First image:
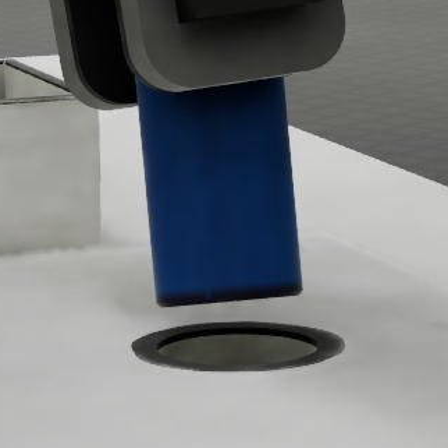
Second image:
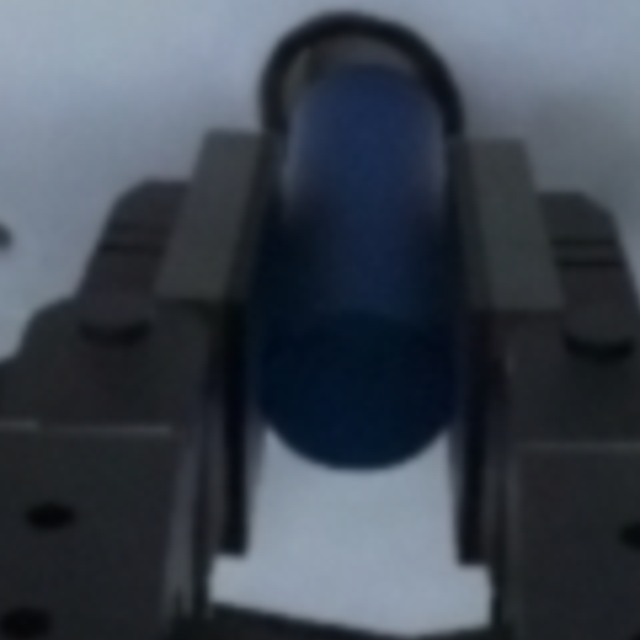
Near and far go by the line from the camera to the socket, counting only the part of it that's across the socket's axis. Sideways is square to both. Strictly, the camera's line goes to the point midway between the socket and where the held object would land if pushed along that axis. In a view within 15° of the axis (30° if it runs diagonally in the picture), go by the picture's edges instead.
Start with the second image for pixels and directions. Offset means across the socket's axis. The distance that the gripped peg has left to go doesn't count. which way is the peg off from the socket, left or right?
right
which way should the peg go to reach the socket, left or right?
left
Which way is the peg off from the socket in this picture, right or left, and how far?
Right, 1.8 mm
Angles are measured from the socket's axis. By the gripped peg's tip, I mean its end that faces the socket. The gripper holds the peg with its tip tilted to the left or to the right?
The tip is tilted to the left.
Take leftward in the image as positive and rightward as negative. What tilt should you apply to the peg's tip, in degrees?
-12°
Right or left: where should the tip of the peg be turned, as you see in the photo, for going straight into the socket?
right
